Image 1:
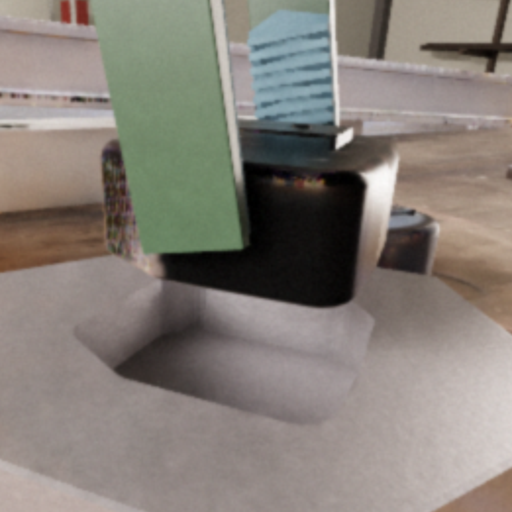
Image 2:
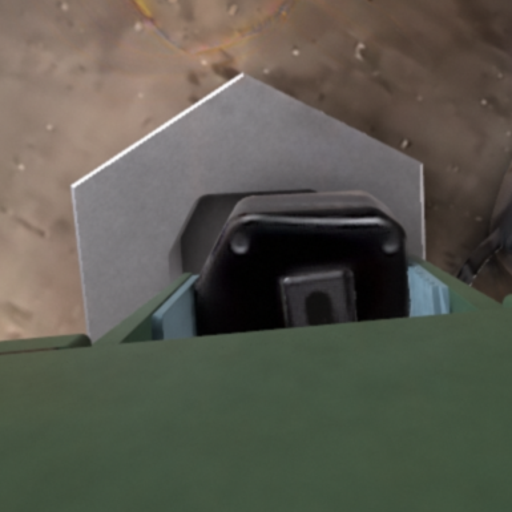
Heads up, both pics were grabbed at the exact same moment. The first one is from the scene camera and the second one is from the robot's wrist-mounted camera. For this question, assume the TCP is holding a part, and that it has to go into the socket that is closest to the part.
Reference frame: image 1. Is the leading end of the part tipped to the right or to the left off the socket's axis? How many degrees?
0°

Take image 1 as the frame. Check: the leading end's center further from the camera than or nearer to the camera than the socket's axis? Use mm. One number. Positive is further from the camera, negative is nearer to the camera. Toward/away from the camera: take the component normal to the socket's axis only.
19.3

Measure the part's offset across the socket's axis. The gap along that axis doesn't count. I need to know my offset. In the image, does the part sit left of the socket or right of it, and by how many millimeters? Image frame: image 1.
Right of it, 4.3 mm

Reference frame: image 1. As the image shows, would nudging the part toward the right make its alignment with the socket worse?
Yes

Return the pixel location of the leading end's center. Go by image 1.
(251, 250)

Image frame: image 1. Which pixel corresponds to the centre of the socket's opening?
(230, 327)

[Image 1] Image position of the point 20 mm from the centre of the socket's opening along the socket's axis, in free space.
(234, 253)

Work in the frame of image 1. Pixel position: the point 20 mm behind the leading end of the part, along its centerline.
(255, 176)

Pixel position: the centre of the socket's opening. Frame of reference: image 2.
(256, 272)

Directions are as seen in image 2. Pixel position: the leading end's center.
(302, 278)

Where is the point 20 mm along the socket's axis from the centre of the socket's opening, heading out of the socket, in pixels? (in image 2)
(252, 294)

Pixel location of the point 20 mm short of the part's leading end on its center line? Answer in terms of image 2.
(303, 302)

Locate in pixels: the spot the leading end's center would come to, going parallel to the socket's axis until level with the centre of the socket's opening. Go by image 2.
(301, 262)

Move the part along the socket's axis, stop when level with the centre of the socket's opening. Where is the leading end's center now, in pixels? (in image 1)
(247, 302)
